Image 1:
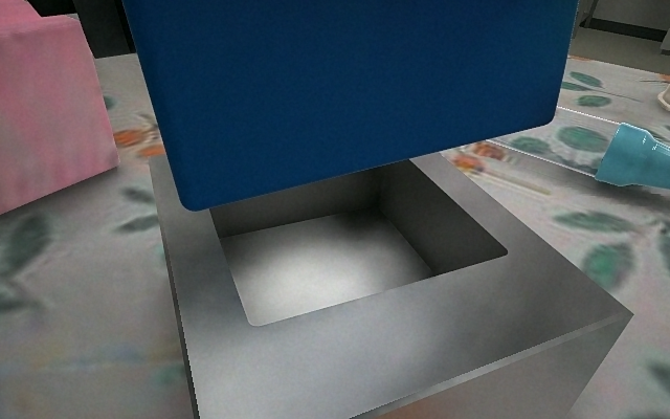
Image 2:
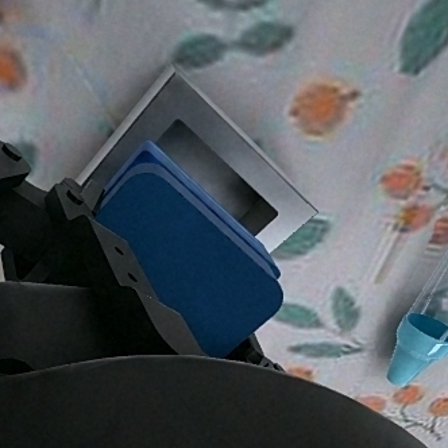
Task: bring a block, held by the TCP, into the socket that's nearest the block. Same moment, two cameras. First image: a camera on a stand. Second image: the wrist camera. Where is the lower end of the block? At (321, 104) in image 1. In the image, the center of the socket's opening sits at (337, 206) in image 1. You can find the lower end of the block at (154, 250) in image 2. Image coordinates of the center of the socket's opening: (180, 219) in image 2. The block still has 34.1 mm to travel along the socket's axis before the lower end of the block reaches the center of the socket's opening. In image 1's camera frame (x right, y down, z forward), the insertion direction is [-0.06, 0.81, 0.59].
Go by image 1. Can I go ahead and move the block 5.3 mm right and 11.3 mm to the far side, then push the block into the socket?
No. Tilt the block's rear end 6.0° right and 2.5° to the near side, pivoting on its leading end. Then make that move, and guide it straight in.

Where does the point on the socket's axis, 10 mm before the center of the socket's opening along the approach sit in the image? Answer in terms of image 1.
(339, 175)

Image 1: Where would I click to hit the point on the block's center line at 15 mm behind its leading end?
(316, 28)

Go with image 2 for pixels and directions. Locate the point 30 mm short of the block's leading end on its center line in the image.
(153, 279)

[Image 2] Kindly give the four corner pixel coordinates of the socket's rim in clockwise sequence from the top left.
(177, 116), (280, 213), (183, 300), (84, 223)

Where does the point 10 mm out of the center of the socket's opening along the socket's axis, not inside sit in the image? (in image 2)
(181, 227)

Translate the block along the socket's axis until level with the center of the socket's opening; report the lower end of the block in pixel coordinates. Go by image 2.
(154, 218)

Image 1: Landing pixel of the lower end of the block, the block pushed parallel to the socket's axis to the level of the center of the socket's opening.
(316, 231)
